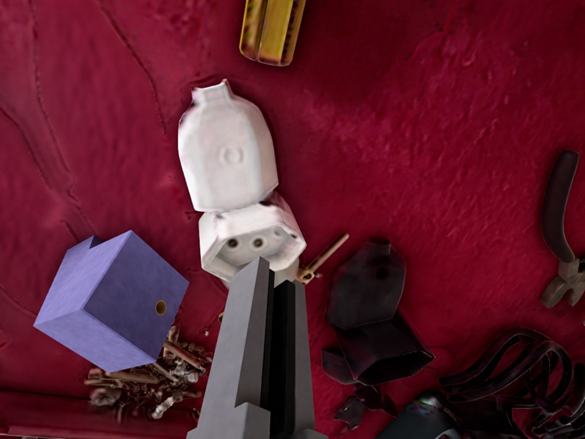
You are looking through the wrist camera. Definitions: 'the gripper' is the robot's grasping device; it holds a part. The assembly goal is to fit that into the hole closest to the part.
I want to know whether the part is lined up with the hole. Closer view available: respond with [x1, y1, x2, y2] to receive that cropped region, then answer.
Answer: [130, 270, 240, 380]
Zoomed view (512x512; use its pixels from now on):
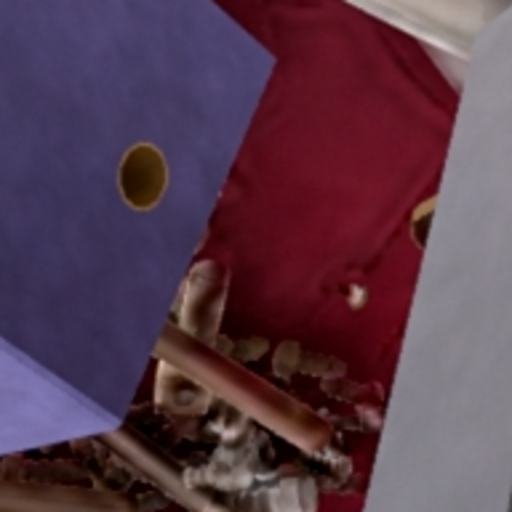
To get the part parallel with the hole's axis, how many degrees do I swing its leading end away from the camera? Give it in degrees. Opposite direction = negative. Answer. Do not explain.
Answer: -3
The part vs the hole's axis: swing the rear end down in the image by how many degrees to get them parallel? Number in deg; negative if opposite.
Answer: 11
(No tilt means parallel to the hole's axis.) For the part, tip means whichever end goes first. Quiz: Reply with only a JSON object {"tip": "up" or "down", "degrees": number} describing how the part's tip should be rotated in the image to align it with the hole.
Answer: {"tip": "up", "degrees": 11}
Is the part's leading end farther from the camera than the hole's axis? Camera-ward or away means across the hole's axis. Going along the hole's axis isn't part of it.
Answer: Yes
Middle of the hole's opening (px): [143, 176]
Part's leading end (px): [421, 232]
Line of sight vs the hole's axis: 43°
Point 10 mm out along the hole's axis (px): [239, 146]
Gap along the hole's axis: 19.1 mm
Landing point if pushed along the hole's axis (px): [232, 283]
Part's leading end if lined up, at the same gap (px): [333, 117]
